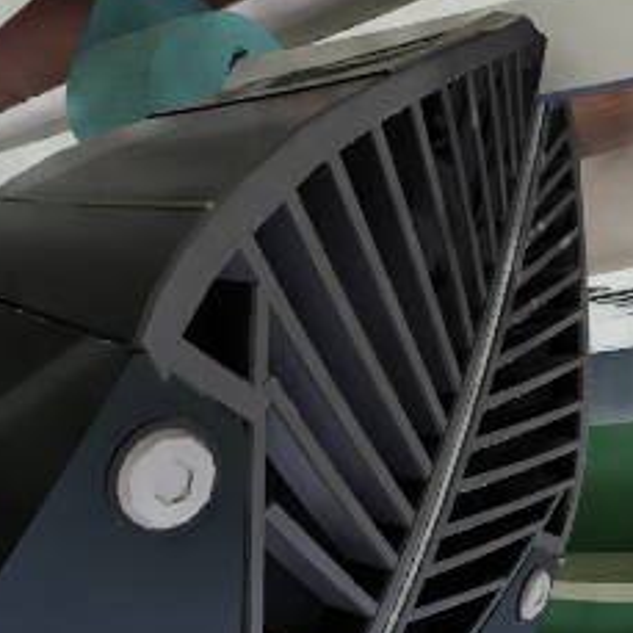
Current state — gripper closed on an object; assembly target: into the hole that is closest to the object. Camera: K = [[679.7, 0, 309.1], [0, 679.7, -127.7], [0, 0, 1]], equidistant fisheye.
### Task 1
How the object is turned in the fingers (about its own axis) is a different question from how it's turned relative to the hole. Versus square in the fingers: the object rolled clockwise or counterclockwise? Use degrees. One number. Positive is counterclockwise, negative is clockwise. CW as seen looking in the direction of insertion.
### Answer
-1
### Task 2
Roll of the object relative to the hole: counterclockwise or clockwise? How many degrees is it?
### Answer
clockwise, 21°
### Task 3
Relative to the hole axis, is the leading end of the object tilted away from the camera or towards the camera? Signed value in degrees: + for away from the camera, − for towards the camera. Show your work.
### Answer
If it were straight, the object would be seen about 31° from end-on
It's seen about 39° from end-on
Its rear end leans 39 - 31 = 8° away from the camera, so its leading end points towards the camera
Final answer: -8
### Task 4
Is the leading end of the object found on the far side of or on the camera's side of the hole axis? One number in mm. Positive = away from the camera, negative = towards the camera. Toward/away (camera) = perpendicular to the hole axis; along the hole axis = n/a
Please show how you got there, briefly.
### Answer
Leading end at (216,96), hole at (227,94)
Gap along the axis ≈ 5.1 mm
Pushed straight in, it lands at (198,98)
Its miss has a component of 29.8 px towards the camera
Scale that way ≈ 5.96 px/mm
Offset = 29.8 / 5.96 = 5.0 mm
Final answer: -5.0
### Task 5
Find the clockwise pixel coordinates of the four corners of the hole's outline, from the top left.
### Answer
(236,45), (247,50), (219,144), (207,139)
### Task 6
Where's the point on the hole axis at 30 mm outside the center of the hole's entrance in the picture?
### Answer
(368,75)
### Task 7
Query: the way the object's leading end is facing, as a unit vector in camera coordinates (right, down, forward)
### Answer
[-0.72, 0.31, 0.63]
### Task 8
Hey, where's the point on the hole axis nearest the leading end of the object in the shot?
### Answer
(246,91)
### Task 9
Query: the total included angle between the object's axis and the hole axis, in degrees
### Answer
8°
